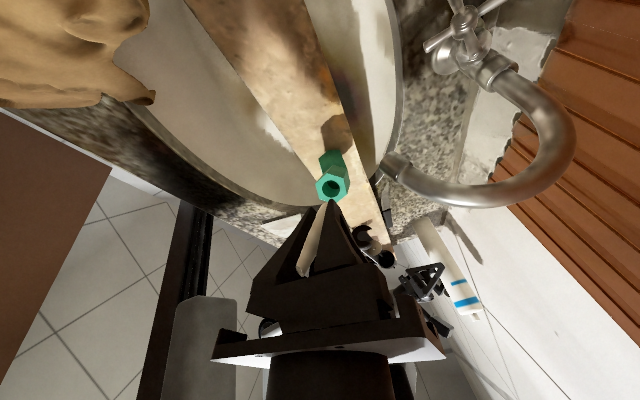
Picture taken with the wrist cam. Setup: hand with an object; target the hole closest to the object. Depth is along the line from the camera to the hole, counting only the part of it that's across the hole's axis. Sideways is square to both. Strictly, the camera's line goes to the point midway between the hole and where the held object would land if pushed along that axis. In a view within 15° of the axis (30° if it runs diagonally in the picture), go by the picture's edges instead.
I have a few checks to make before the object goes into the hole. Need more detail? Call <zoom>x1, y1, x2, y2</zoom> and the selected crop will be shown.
<zoom>280, 160, 380, 260</zoom>
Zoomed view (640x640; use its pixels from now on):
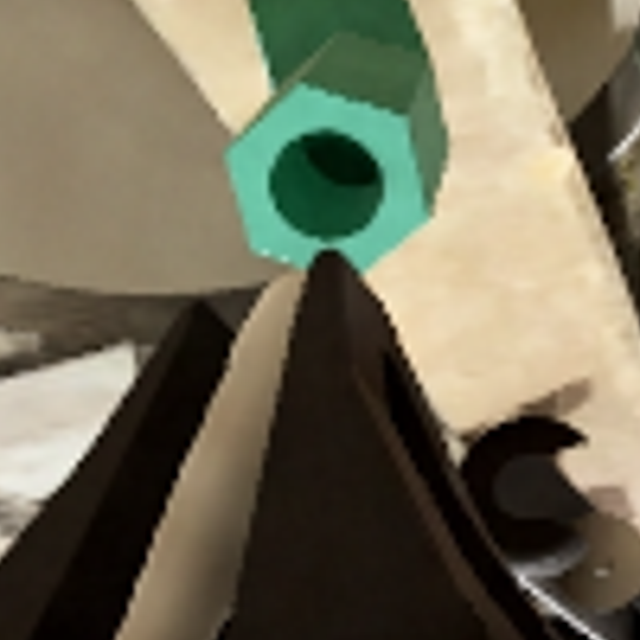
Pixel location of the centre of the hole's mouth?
(325, 186)
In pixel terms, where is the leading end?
(315, 327)
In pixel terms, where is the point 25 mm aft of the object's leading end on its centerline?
(275, 408)
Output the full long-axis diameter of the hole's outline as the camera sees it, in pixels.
117
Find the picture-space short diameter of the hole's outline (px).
109
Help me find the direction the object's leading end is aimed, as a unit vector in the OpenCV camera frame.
[0.23, -0.34, 0.91]
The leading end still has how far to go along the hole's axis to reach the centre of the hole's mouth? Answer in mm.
Hard to tell at this size: probably 24 to 46 mm. A closer look would help.
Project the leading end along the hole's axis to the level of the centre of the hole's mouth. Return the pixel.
(353, 239)
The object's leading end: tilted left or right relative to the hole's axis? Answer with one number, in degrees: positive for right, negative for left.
1
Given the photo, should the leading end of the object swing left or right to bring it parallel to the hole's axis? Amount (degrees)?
1 degree left
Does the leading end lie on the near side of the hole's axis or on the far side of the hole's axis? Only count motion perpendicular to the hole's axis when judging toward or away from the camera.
far side
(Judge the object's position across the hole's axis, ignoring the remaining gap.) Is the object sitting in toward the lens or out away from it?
out
